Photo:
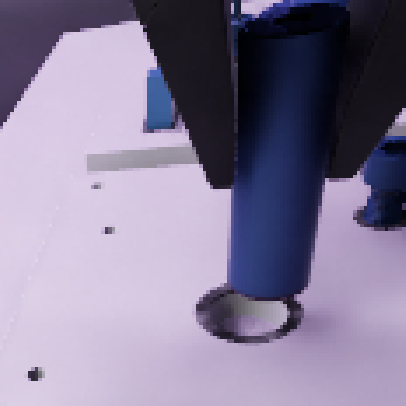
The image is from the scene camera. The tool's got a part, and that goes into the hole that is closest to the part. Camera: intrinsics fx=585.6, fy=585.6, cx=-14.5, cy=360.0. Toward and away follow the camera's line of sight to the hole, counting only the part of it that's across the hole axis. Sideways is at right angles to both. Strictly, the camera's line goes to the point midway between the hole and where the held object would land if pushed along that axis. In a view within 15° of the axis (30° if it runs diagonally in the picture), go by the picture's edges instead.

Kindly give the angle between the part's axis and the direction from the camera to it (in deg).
55.5°

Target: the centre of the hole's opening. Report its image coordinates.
(247, 311)

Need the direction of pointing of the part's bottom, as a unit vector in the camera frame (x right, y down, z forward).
[0.22, 0.75, 0.63]

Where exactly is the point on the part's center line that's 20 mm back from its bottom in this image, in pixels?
(276, 191)

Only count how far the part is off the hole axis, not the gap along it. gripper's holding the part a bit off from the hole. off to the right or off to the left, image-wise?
to the right

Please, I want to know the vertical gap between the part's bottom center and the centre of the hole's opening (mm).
10.7 mm

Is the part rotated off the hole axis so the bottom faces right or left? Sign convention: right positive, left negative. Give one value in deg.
0.0
